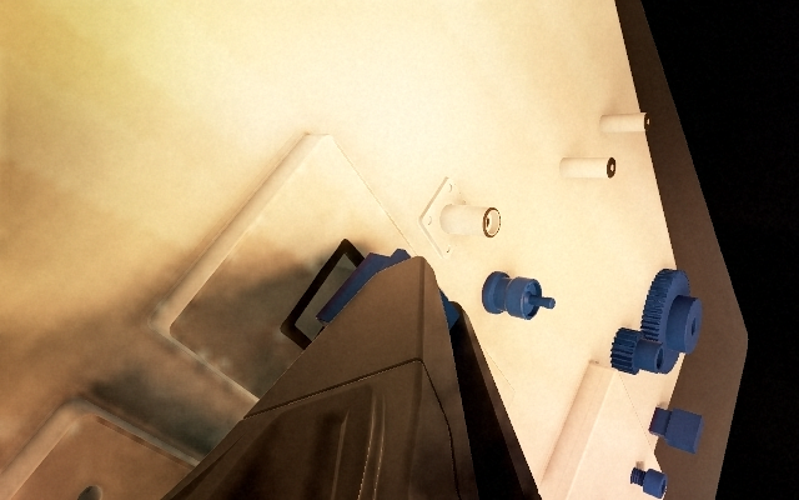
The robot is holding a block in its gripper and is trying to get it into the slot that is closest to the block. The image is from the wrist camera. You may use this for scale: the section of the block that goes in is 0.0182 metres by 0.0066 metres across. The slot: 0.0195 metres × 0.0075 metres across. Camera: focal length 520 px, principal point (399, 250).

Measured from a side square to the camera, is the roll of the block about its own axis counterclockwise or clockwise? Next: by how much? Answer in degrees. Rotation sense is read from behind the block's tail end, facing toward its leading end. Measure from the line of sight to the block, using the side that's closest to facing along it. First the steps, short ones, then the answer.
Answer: Across its leading end, its midline runs from (324, 326) to (378, 262)
Square to the camera, that would run from (338, 335) to (366, 253)
So it's rolled about 25° clockwise
Final answer: 25° clockwise

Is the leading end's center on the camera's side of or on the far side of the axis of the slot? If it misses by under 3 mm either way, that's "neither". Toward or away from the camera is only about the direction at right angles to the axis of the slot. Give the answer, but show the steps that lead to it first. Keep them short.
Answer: Leading end at (352, 293), slot at (330, 296)
Gap along the axis ≈ 4.6 mm
Pushed straight in, it lands at (338, 290)
Its miss has a component of 6.0 px away from the camera
Scale that way ≈ 3.46 px/mm
Offset = 6.0 / 3.46 = 1.7 mm
Final answer: neither

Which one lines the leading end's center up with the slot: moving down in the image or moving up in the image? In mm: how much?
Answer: 1.9 mm down

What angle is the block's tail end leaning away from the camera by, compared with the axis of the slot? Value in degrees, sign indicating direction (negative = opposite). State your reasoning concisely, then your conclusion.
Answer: If it were straight, the block would be seen about 44° from end-on
It's seen about 35° from end-on
Its tail end leans 44 - 35 = 9° towards the camera, so its leading end points away from the camera
Final answer: -9
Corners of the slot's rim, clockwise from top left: (345, 251), (362, 272), (314, 344), (293, 324)
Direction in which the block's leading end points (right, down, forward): [-0.62, -0.12, 0.78]
